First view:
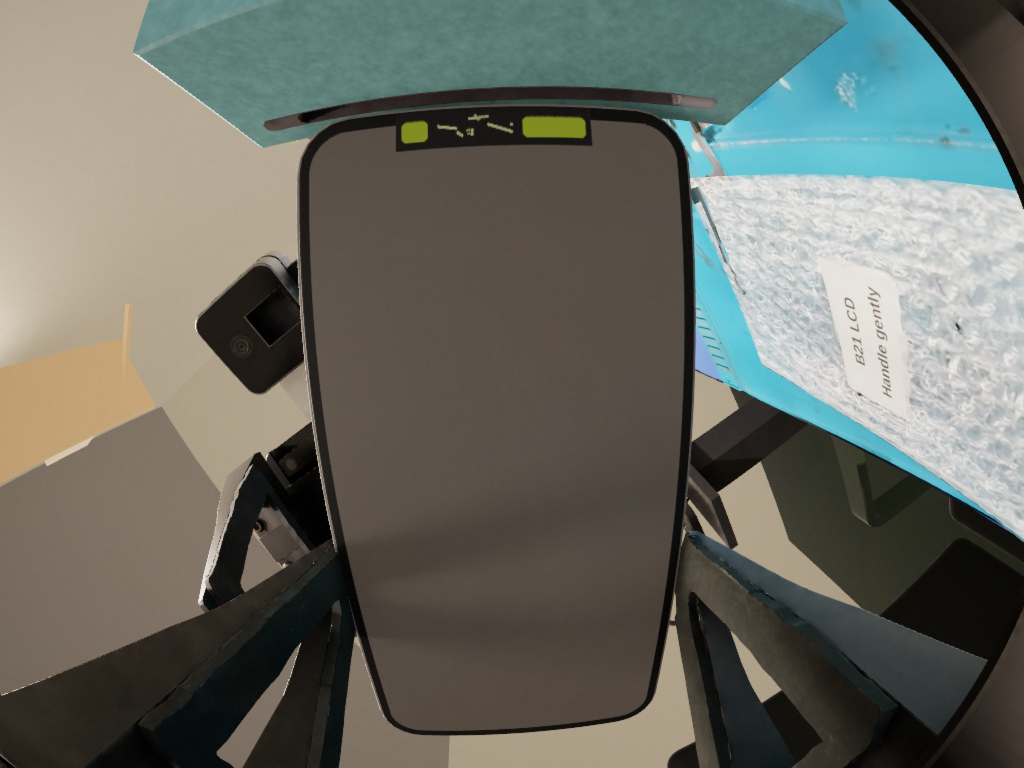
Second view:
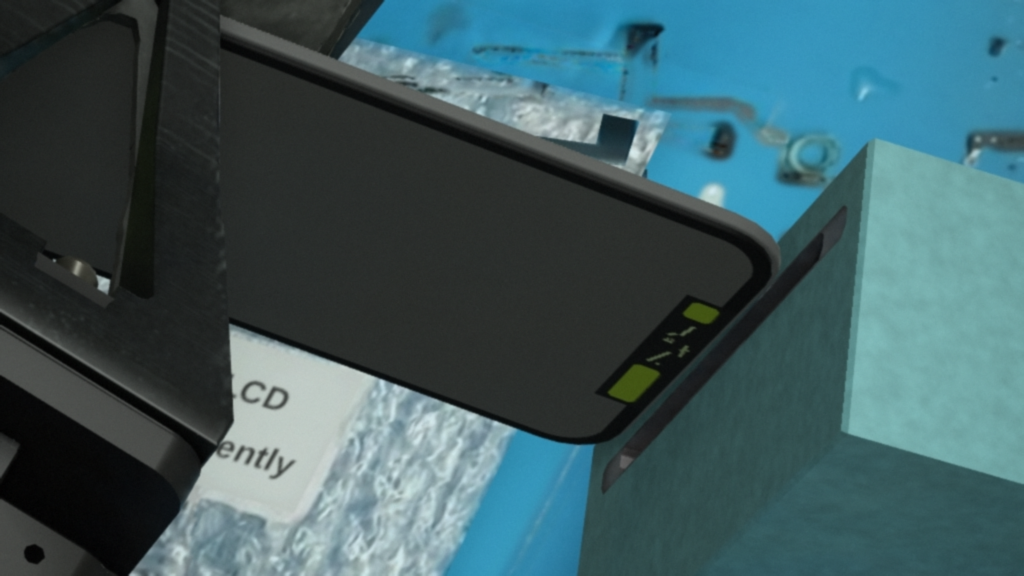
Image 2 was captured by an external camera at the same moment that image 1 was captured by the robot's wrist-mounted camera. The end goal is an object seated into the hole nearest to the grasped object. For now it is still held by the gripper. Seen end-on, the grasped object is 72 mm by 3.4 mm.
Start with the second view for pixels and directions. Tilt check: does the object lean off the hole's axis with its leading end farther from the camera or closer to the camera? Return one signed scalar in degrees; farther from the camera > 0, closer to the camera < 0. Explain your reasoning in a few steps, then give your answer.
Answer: If it were straight, the object would be seen about 73° from end-on
It's seen about 75° from end-on
Its back end leans 75 - 73 = 2° farther from the camera, so its leading end points closer to the camera
So: -2

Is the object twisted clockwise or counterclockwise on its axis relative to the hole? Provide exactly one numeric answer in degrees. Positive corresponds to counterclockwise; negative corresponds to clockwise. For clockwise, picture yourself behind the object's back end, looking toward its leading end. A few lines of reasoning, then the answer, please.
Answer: Across its leading end, its midline runs from x=695, y=366 to x=700, y=344
Matched to the hole, that would run from x=695, y=365 to x=700, y=345
So it's rolled about 1° clockwise
So: -1

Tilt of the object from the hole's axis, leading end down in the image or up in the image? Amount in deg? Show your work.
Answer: Leading end at x=697, y=355
50 mm back along its center line: x=363, y=230
If it were straight, that would be at x=356, y=256
The difference has a component of 27.0 px up in the image
At about 7.4 px/mm, that's 27.0 / 7.4 = 3.6 mm
Its back end leans asin(3.6 / 50) = 4° that way, so its leading end points down in the image
So: 4° down

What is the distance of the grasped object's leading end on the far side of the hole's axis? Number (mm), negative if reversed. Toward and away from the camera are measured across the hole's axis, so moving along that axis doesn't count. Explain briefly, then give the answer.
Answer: The second view: leading end at x=697, y=355, hole at x=716, y=358
The first view: leading end at x=492, y=105, hole at x=490, y=94
Let g be the gap along the axis, d the offset away from the second view's camera, and s the offset downward in the second view
s ≈ 0.2 mm
In the second view it looks 2.5 mm out along the axis: 0.96 g + 0.29 d = 2.5
In the first view it looks 0.3 mm across the axis (right is positive): 0.86 d + 0.52 s = 0.3
Solving: g = 2.5 mm, d = 0.2 mm
So: +0.2
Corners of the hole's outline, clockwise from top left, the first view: x=294, y=115, x=686, y=95, x=678, y=105, x=302, y=123
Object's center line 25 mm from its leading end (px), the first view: x=497, y=238
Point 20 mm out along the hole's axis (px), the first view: x=495, y=194
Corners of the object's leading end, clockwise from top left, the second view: x=791, y=251, x=787, y=273, x=612, y=450, x=617, y=430
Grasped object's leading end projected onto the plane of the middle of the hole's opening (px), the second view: x=715, y=360
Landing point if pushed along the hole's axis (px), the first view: x=491, y=93

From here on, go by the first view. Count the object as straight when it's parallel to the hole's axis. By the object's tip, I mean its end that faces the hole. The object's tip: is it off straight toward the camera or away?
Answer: Toward, by 4°.

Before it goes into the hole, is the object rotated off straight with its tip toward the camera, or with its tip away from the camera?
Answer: It's rotated with its tip toward the camera.

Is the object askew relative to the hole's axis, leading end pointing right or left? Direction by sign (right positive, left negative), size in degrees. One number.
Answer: +1
